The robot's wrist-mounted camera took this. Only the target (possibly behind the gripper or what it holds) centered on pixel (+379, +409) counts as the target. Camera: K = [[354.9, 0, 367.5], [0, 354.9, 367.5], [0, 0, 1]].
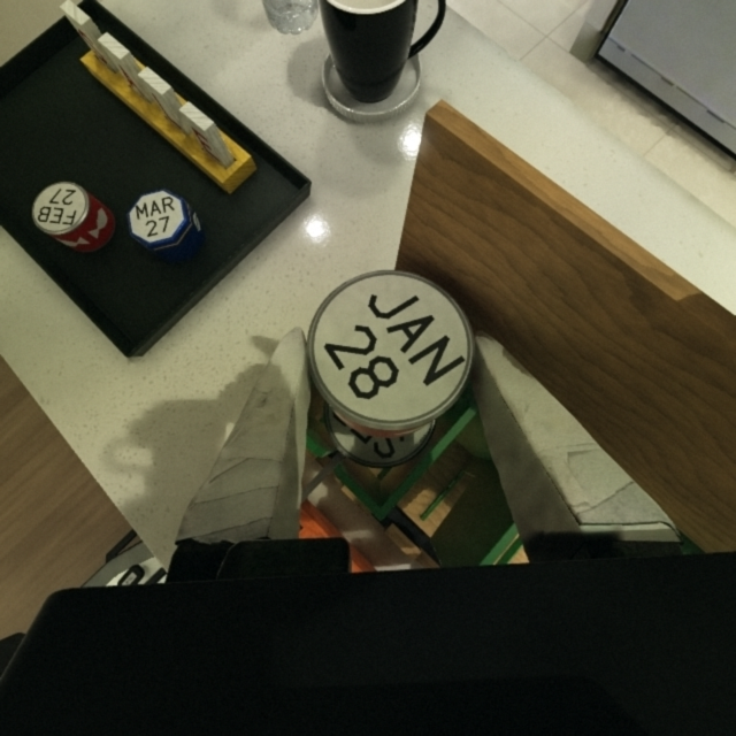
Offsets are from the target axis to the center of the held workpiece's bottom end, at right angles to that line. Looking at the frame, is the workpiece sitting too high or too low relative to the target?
Too high
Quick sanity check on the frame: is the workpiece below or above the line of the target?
Above
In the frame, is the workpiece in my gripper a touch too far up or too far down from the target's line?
up
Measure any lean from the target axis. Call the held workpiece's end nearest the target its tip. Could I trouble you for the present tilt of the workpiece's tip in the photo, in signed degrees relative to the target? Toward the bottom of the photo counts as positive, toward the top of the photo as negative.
+5°
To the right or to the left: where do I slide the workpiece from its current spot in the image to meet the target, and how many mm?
To the left, 2.9 mm
